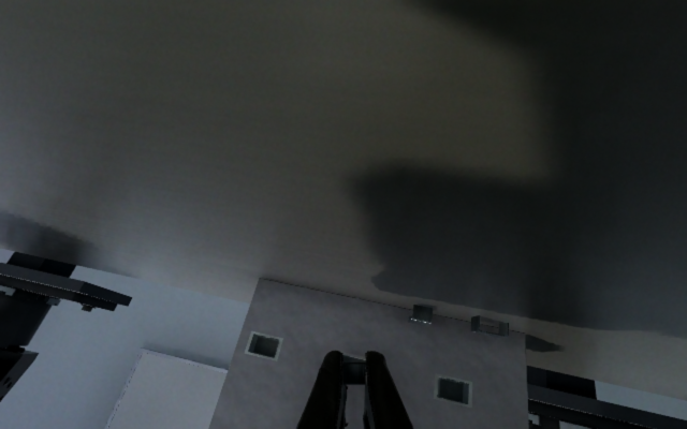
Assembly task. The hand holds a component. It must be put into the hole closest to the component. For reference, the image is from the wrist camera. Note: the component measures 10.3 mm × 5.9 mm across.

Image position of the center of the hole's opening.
(354, 367)
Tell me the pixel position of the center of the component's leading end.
(353, 372)
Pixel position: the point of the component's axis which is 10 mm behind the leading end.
(354, 375)
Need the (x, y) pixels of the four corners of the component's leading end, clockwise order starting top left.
(337, 362), (369, 362), (370, 382), (337, 382)
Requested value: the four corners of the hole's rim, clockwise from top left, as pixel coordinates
(342, 354), (370, 360), (367, 380), (338, 373)
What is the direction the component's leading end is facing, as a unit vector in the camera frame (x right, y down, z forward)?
[0.02, 0.38, 0.93]
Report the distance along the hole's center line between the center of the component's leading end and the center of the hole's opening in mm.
Hard to tell when looking along the axis: probably 21 to 36 mm. A side view would settle it.
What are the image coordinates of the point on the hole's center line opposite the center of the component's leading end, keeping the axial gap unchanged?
(354, 366)
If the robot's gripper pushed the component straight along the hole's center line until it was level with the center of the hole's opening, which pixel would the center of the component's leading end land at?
(354, 372)
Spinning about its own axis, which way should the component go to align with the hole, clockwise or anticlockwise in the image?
It should go clockwise.
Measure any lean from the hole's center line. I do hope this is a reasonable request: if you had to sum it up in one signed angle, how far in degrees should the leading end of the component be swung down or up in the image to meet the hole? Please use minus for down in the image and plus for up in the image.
-4°
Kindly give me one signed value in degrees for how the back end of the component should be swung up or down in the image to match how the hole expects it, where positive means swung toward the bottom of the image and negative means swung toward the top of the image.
-4°
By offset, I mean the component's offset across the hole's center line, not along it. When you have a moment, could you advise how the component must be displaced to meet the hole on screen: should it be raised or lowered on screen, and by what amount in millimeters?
Raised, 2 mm
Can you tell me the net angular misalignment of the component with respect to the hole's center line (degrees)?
4°
